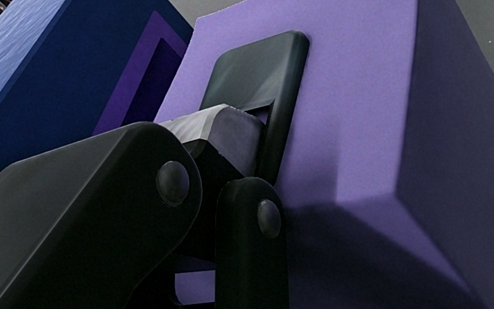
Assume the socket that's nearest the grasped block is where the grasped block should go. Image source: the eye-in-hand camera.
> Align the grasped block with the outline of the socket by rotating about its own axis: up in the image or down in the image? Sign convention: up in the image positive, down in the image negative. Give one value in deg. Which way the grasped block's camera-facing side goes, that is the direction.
1
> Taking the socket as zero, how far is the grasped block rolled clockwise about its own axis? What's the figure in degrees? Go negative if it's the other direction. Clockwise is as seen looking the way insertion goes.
-1
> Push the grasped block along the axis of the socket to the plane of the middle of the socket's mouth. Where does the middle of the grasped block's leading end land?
[199, 195]
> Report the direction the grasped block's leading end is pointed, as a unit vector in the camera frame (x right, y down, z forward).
[-0.81, 0.25, 0.52]
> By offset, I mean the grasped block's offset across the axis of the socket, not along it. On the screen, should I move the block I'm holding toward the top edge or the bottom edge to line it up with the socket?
bottom
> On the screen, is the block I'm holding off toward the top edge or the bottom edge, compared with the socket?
top
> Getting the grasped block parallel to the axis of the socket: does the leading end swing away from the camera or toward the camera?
Toward
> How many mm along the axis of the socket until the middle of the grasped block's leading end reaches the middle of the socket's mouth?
8.6 mm
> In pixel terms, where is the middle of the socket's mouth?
[201, 197]
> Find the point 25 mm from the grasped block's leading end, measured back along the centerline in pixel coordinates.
[314, 170]
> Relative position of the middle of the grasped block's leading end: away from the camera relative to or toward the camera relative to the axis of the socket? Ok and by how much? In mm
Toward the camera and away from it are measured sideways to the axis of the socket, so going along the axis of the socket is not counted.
Toward, 0.6 mm
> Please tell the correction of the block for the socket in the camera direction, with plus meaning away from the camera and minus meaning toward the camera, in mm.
+0.6 mm
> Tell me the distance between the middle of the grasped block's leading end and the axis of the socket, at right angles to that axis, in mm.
0.9 mm
